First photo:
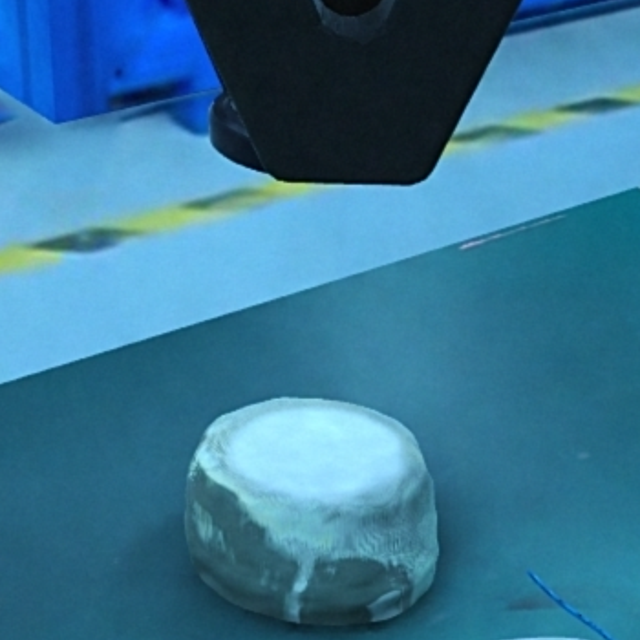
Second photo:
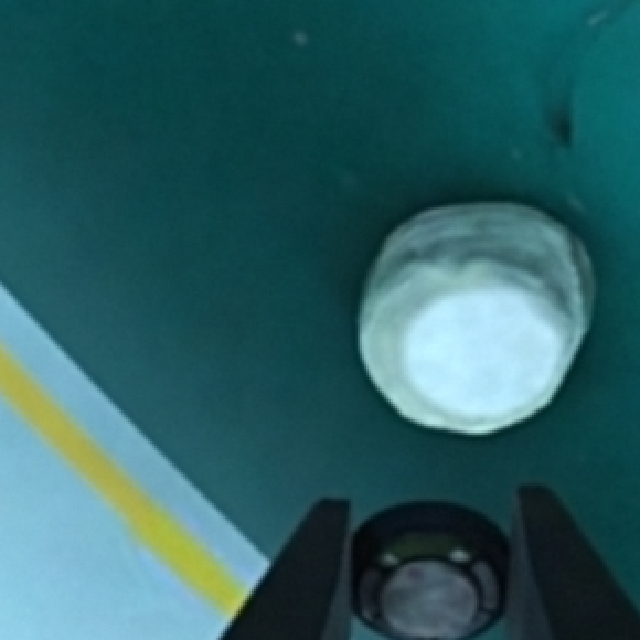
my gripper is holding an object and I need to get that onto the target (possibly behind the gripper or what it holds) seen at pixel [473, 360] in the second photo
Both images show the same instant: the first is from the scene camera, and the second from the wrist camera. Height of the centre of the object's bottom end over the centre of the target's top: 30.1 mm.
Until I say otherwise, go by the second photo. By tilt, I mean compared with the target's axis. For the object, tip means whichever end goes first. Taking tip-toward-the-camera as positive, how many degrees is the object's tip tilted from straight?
-3 degrees
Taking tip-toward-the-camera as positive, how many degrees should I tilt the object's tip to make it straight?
3 degrees
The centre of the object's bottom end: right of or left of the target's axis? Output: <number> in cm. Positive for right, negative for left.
-0.5
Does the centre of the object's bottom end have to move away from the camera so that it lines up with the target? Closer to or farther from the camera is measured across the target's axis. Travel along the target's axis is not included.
no
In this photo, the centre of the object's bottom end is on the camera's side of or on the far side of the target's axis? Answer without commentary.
far side
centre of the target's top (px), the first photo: (311, 445)
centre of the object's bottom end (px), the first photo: (295, 143)
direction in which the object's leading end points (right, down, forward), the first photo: [-0.17, 0.82, 0.55]
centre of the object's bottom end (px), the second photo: (429, 566)
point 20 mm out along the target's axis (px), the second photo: (478, 481)
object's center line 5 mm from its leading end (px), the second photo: (428, 603)
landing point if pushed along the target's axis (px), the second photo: (430, 371)
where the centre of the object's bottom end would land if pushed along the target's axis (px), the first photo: (292, 420)
